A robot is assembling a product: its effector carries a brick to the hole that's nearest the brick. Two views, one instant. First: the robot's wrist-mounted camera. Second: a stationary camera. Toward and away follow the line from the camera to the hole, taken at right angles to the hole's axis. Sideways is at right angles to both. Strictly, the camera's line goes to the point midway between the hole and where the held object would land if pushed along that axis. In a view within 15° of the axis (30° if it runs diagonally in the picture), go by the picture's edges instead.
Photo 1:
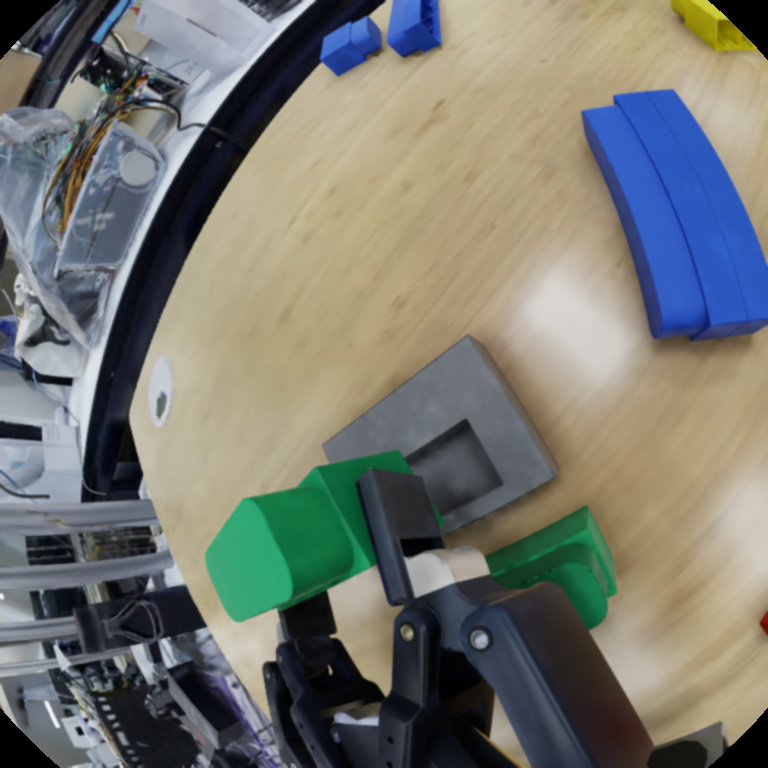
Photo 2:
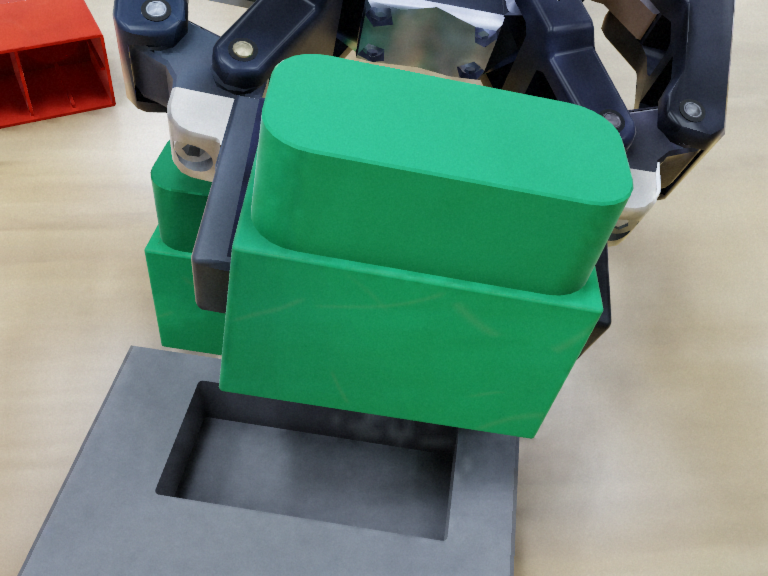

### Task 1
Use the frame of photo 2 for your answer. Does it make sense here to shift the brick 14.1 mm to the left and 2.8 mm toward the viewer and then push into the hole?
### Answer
No. Tilt the brick's rear end 8° to the left, pivoting on its leading end. Turn it 6° clockwise, as seen from its rear end. Then make that move, and guide it straight in.

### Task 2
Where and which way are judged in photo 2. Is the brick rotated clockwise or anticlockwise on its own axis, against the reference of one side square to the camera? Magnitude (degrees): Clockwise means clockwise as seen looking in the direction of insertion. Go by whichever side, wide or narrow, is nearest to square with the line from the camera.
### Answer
10° anticlockwise
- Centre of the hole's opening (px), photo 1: (426, 485)
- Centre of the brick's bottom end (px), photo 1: (369, 523)
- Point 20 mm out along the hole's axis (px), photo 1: (404, 493)
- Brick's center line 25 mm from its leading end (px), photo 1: (321, 542)
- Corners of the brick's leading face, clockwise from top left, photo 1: (314, 520), (398, 448), (446, 523), (347, 579)
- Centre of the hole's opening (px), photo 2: (314, 455)
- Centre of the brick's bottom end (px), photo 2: (383, 355)
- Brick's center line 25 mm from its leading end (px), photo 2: (408, 270)
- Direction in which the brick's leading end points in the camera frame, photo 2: [-0.19, 0.69, 0.69]
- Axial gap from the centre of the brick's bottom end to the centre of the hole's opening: 32.1 mm
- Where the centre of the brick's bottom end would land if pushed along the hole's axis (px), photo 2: (375, 447)
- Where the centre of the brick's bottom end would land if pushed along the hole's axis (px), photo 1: (408, 506)

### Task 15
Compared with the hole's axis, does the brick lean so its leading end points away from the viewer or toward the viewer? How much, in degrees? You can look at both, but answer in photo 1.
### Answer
8° toward

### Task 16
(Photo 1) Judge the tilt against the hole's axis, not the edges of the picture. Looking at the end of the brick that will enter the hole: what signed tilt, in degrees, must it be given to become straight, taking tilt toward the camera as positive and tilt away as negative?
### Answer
-8°
